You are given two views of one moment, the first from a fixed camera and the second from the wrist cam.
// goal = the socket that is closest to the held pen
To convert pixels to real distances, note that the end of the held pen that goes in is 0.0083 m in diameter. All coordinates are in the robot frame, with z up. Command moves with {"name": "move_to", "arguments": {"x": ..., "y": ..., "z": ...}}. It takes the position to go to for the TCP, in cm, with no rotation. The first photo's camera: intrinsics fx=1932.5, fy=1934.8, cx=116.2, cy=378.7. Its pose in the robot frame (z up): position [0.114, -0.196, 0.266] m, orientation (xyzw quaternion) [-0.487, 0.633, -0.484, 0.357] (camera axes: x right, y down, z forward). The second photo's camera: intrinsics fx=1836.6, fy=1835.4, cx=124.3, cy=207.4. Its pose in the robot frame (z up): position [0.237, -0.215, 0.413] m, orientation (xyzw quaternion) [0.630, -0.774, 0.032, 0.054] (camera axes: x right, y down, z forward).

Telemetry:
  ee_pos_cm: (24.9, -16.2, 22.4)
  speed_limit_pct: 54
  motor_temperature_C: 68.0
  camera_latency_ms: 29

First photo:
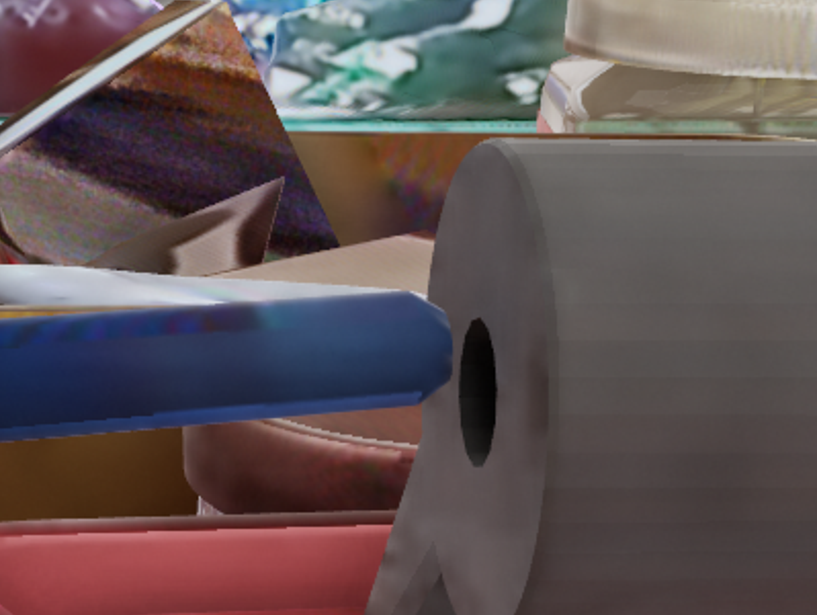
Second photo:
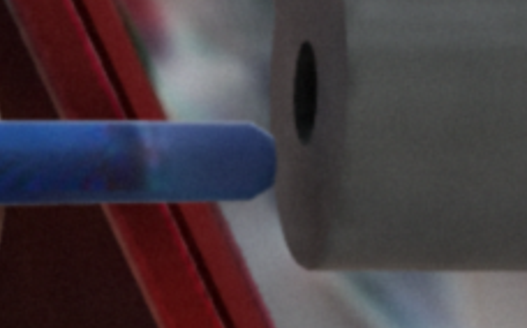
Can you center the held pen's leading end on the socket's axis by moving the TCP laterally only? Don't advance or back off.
{"name": "move_to", "arguments": {"x": 25.6, "y": -16.4, "z": 21.9}}

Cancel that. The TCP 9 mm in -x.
{"name": "move_to", "arguments": {"x": 24.0, "y": -16.2, "z": 22.4}}
